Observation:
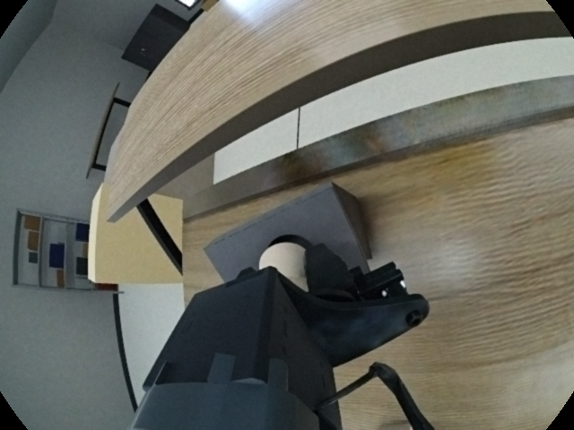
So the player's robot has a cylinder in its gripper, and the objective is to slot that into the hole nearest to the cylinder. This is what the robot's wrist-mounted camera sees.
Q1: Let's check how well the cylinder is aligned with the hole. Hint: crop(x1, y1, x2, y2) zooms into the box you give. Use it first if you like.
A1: crop(230, 190, 350, 310)
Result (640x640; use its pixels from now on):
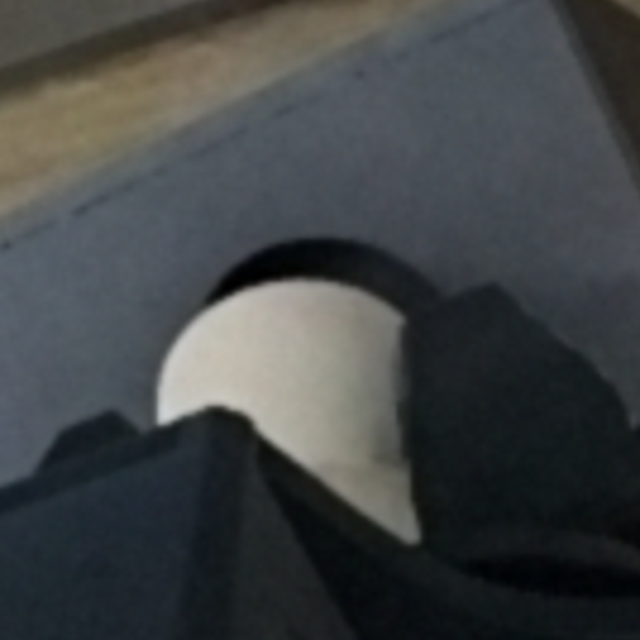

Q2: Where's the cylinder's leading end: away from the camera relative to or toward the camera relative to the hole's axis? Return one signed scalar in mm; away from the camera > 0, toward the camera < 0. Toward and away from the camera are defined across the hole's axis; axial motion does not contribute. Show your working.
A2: Leading end at [296, 394], hole at [326, 363]
Gap along the axis ≈ 11.6 mm
Pushed straight in, it lands at [310, 348]
Its miss has a component of 9.7 px toward the camera
Scale that way ≈ 7.39 px/mm
Offset = 9.7 / 7.39 = 1.3 mm
Final answer: -1.3

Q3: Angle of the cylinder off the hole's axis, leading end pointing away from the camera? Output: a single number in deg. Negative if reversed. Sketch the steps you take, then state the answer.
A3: Leading end at [296, 394]
10 mm back along its center line: [300, 448]
If it were straight, that would be at [282, 439]
The difference has a component of 5.4 px away from the camera
At about 8.12 px/mm, that's 5.4 / 8.12 = 0.7 mm
Its rear end leans asin(0.7 / 10) = 4° that way, so its leading end points toward the camera
Final answer: -4

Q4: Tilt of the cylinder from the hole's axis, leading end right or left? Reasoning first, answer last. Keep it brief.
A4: Leading end at [296, 394]
10 mm back along its center line: [300, 448]
If it were straight, that would be at [282, 439]
The difference has a component of 20.6 px right
At about 9.63 px/mm, that's 20.6 / 9.63 = 2.1 mm
Its rear end leans asin(2.1 / 10) = 12° that way, so its leading end points left
Final answer: Left
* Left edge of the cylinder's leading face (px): [161, 370]
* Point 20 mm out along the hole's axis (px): [302, 447]
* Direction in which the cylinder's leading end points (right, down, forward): [-0.05, -0.39, 0.92]
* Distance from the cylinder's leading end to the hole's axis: 2.7 mm
